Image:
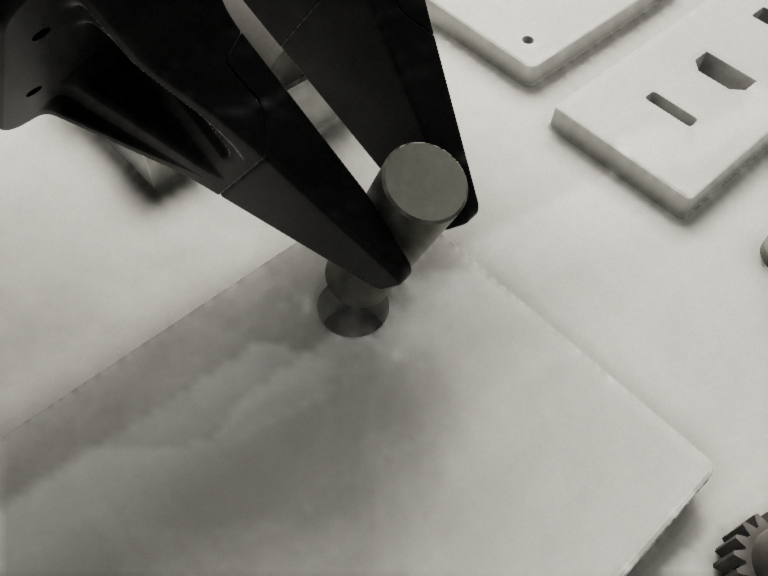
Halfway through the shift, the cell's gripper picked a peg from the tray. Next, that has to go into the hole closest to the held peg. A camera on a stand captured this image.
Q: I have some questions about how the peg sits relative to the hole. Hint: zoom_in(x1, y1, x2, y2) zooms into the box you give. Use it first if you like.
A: zoom_in(210, 100, 590, 480)
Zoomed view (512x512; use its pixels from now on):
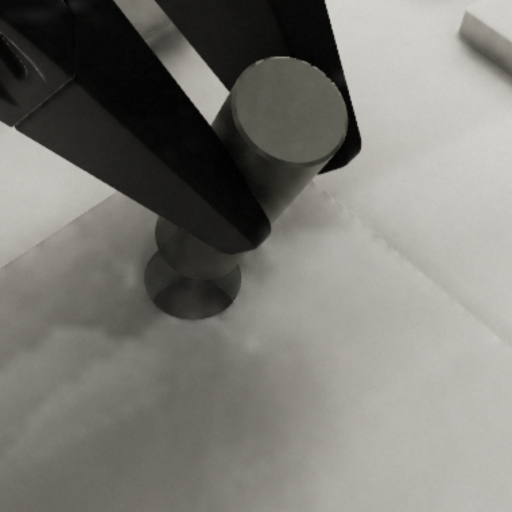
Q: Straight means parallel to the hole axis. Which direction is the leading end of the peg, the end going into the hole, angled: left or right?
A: left
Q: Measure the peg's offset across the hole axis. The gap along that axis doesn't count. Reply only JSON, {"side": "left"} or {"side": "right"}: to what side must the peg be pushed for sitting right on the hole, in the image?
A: {"side": "left"}
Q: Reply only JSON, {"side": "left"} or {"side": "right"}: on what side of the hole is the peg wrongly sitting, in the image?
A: {"side": "right"}
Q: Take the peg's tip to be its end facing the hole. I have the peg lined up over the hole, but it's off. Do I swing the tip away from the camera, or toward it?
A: Toward the camera.
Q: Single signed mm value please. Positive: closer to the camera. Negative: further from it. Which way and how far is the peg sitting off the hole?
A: -6
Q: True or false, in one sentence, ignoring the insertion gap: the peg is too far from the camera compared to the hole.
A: True, it is too far from the camera.
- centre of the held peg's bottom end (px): (199,237)
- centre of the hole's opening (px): (192,277)
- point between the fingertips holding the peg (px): (298,200)
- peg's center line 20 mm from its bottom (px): (230,194)
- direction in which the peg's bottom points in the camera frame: [-0.27, 0.32, 0.91]
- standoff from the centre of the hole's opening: 4 mm
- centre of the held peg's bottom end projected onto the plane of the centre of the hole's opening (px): (199,251)
